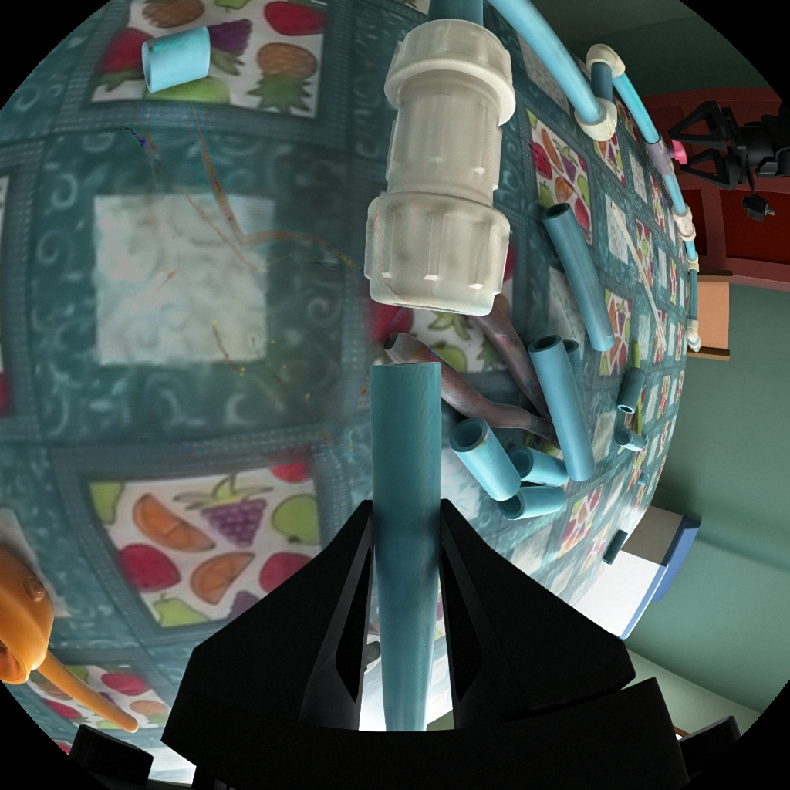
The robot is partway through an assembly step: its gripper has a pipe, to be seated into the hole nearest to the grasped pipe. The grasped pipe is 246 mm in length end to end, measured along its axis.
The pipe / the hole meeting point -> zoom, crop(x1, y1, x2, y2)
crop(140, 270, 560, 690)
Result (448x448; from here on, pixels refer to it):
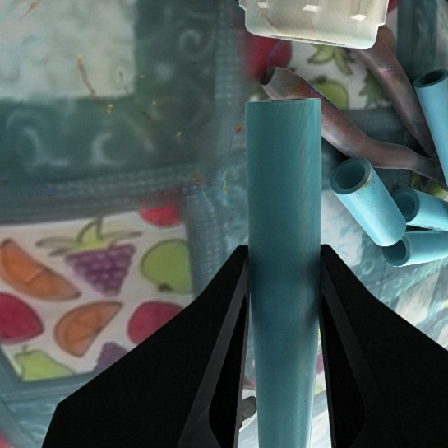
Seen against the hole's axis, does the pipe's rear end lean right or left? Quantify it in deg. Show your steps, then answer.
Leading end at x=282, y=98
50 mm back along its center line: x=284, y=267
If it were straight, that would be at x=263, y=255
The difference has a component of 21.9 px right
At about 3.24 px/mm, that's 21.9 / 3.24 = 6.8 mm
Its rear end leans asin(6.8 / 50) = 8° that way, so its leading end points left
Final answer: 8 deg right
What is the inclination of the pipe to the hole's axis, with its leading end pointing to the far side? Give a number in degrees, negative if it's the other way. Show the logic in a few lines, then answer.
Leading end at x=282, y=98
50 mm back along its center line: x=284, y=267
If it were straight, that would be at x=263, y=255
The difference has a component of 11.9 px to the near side
At about 1.75 px/mm, that's 11.9 / 1.75 = 6.8 mm
Its rear end leans asin(6.8 / 50) = 8° that way, so its leading end points to the far side
Final answer: 8
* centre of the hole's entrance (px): x=309, y=40
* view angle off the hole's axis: 88 deg
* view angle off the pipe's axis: 89 deg
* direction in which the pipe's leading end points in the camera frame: [-0.01, -1.00, -0.08]
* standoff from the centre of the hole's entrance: 16.5 mm
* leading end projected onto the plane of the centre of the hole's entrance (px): x=290, y=38
